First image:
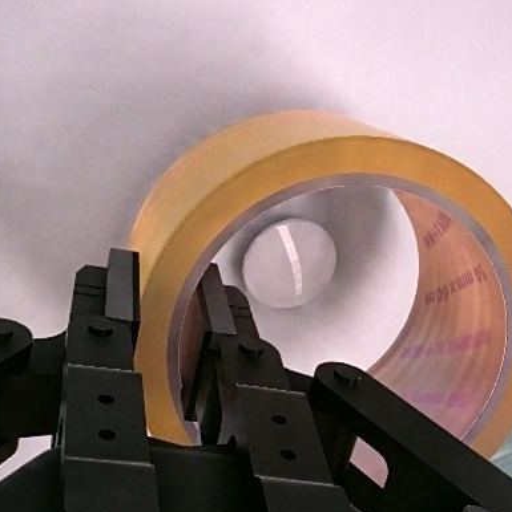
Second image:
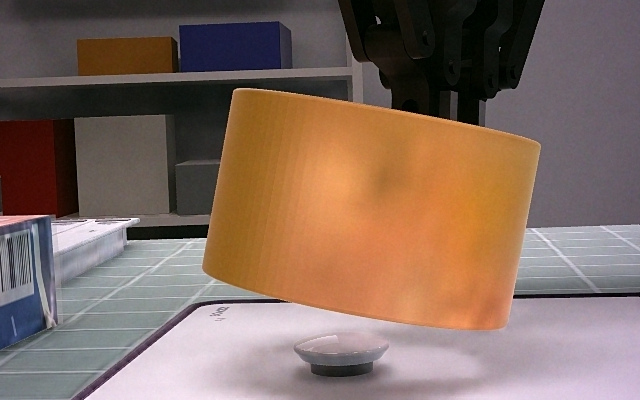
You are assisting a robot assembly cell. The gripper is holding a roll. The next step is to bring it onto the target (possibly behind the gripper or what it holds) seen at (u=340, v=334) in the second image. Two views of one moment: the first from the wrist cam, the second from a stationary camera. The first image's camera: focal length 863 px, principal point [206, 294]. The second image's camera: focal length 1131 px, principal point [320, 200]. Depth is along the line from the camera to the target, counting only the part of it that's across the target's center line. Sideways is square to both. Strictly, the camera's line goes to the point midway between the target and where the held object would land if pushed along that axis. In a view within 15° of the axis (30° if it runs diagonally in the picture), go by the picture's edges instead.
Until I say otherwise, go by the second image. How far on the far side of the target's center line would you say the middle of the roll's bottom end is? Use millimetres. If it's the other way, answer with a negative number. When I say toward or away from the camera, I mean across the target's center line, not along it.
3
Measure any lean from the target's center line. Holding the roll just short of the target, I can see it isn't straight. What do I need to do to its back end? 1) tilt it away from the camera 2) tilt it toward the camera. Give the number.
2
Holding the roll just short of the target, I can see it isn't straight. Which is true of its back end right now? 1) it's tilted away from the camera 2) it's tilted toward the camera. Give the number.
1
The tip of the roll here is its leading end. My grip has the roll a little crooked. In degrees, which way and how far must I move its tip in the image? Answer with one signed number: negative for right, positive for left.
-12°
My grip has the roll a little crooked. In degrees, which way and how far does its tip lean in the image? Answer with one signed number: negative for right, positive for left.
12°
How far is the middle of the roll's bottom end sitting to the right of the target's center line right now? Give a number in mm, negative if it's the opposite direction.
4
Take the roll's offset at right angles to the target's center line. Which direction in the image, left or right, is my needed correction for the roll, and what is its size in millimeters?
Left, 4 mm
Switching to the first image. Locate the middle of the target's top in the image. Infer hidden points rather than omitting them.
[293, 269]
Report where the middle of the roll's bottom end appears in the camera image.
[291, 279]
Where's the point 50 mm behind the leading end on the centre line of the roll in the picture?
[338, 341]
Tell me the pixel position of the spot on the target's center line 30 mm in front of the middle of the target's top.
[330, 318]
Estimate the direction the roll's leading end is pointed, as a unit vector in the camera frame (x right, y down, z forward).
[-0.12, -0.30, 0.95]
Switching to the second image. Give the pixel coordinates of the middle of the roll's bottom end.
[353, 296]
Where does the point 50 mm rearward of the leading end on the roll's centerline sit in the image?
[382, 136]
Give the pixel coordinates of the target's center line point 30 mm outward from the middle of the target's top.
[337, 237]
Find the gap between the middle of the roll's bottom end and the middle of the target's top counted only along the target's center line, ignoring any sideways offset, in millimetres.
11 mm
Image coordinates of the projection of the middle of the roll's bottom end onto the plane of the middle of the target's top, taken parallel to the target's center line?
[354, 332]
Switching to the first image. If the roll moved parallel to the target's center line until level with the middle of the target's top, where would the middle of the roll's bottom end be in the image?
[278, 262]
